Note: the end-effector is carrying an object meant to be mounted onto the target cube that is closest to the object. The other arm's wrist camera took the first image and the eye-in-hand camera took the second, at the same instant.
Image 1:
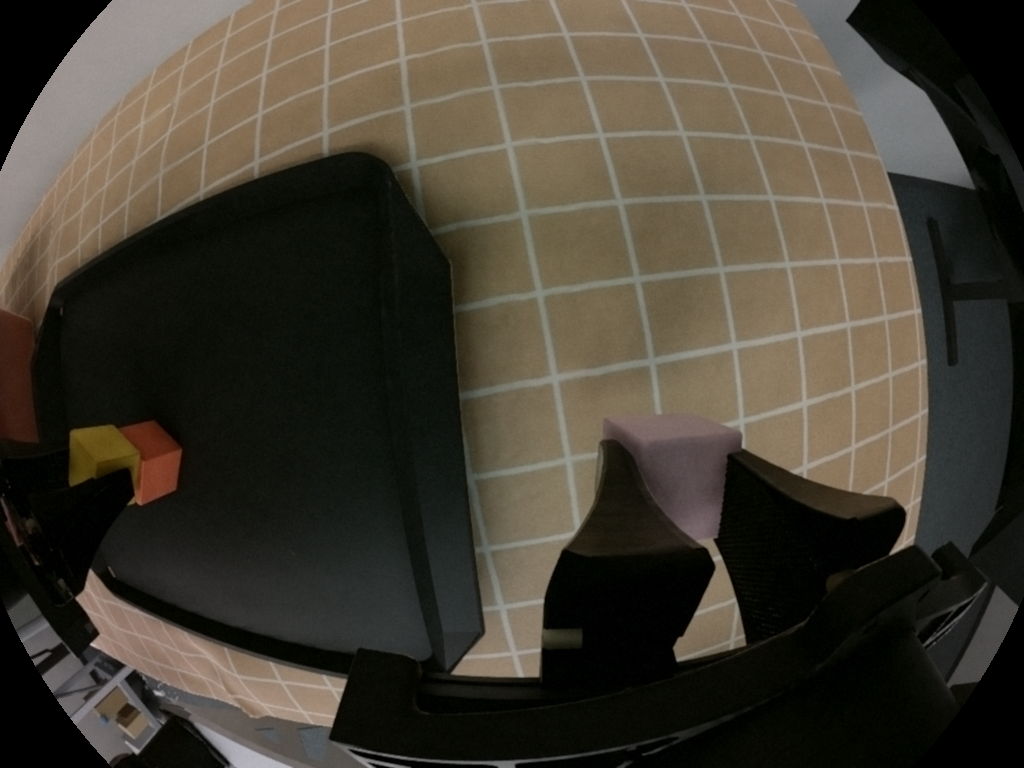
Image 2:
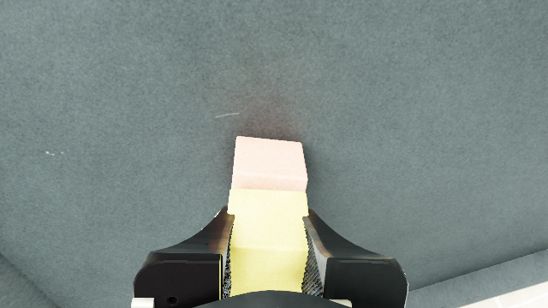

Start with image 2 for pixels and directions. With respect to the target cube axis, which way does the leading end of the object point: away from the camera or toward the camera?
toward

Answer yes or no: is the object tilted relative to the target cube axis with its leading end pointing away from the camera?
no

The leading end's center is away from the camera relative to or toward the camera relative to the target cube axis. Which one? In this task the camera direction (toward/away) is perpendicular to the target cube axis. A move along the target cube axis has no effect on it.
away

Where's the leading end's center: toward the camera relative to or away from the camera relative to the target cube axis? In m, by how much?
away, 0.0040 m

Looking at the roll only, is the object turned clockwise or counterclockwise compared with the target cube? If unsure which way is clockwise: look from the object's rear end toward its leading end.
counterclockwise
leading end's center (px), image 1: (123, 463)
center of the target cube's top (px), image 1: (126, 467)
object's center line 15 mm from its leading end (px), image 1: (105, 467)
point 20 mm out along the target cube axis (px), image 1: (102, 476)
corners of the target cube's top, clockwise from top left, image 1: (115, 428), (143, 461), (140, 506), (112, 473)
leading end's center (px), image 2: (266, 215)
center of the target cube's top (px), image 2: (266, 205)
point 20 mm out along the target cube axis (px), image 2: (266, 234)
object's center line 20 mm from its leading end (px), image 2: (265, 248)
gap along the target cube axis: 0.0027 m
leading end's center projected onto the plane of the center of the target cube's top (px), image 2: (266, 212)
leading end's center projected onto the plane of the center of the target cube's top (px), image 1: (126, 462)
